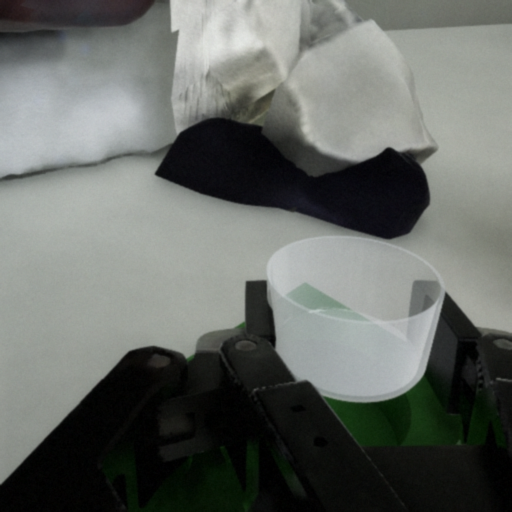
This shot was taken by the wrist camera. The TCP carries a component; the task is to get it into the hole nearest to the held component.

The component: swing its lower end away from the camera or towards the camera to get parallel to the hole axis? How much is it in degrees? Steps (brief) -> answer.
If it were straight, the component would be seen about 48° from end-on
It's seen about 52° from end-on
Its rear end leans 52 - 48 = 4° away from the camera, so its lower end points towards the camera
So: away, 4°
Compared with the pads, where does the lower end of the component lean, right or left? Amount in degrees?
right, 1°
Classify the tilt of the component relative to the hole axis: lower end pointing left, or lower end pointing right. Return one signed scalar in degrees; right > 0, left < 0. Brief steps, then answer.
Lower end at (344, 353)
20 mm back along its center line: (351, 295)
If it were straight, that would be at (358, 299)
The difference has a component of 8.0 px left
At about 3.8 px/mm, that's 8.0 / 3.8 = 2.1 mm
Its rear end leans asin(2.1 / 20) = 6° that way, so its lower end points right
So: 6
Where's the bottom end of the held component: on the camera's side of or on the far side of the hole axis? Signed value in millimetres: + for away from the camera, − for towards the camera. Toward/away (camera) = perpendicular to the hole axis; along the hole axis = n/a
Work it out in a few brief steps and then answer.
Lower end at (344, 353), hole at (329, 394)
Gap along the axis ≈ 10.6 mm
Pushed straight in, it lands at (338, 379)
Its miss has a component of 17.0 px away from the camera
Scale that way ≈ 2.49 px/mm
Offset = 17.0 / 2.49 = 6.8 mm
So: 6.8
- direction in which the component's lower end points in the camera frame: [-0.01, 0.87, 0.49]
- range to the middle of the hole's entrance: 16.9 cm
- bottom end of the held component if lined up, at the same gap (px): (335, 368)
